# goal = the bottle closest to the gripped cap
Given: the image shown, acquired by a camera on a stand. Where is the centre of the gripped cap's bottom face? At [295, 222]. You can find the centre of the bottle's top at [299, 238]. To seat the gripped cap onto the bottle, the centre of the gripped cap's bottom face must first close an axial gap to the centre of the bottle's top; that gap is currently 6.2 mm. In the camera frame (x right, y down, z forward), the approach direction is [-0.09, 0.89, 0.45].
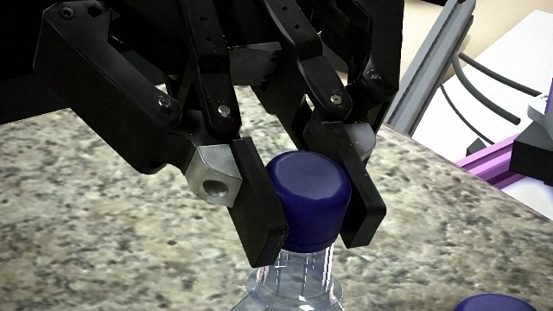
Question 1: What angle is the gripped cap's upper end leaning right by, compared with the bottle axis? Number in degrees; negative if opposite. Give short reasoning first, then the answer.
Leading end at [295, 222]
20 mm back along its center line: [309, 177]
If it were straight, that would be at [301, 167]
The difference has a component of 8.8 px right
At about 3.12 px/mm, that's 8.8 / 3.12 = 2.8 mm
Its upper end leans asin(2.8 / 20) = 8° that way, so its leading end points left
Answer: 8
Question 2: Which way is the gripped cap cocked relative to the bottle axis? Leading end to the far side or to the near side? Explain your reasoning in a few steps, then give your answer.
If it were straight, the gripped cap would be seen about 61° from end-on
It's seen about 48° from end-on
Its upper end leans 61 - 48 = 13° to the near side, so its leading end points to the far side
Answer: Far side
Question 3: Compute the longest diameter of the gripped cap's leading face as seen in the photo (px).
89 px
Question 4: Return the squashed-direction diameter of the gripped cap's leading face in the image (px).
60 px
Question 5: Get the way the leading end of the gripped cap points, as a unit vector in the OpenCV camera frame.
[-0.21, 0.74, 0.64]
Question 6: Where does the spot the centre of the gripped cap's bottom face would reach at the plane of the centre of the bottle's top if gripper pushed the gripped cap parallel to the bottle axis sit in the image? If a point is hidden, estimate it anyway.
[293, 238]
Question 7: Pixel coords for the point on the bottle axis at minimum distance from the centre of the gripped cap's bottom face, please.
[301, 221]
